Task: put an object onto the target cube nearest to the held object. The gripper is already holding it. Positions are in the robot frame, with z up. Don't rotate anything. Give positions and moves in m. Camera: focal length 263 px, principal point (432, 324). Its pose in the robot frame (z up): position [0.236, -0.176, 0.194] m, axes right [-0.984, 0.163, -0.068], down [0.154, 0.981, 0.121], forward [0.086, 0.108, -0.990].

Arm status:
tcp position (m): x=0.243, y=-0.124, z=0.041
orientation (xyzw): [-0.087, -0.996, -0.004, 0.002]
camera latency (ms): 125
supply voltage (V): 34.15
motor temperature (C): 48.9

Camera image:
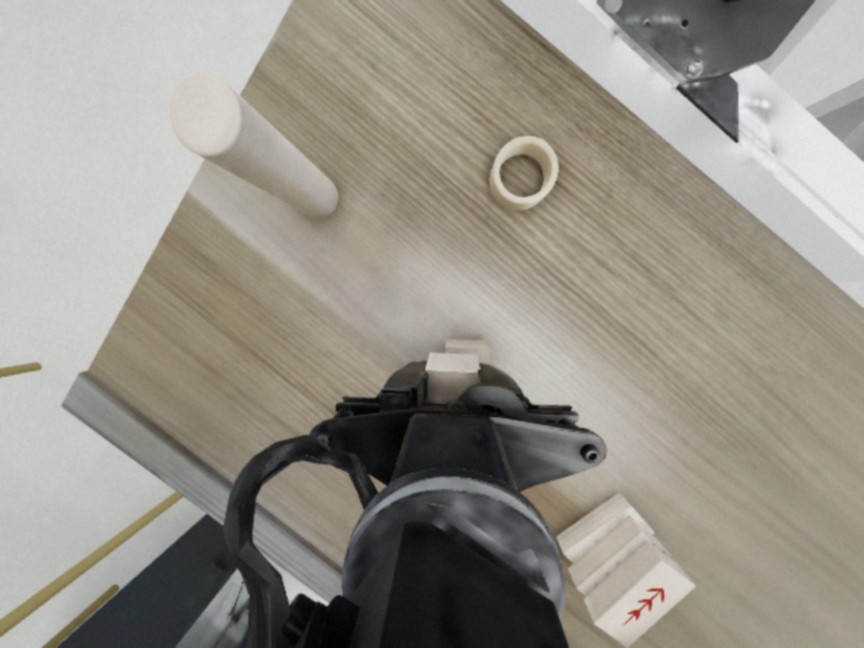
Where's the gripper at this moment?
x=0.243, y=-0.124, z=0.041

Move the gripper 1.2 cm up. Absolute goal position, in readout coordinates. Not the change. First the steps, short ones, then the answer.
Now at x=0.243, y=-0.124, z=0.041
Move by x=0.000, y=0.000, z=0.012
x: 0.243 + 0.000 = 0.243
y: -0.124 + 0.000 = -0.124
z: 0.041 + 0.012 = 0.053
Final answer: x=0.243, y=-0.124, z=0.053
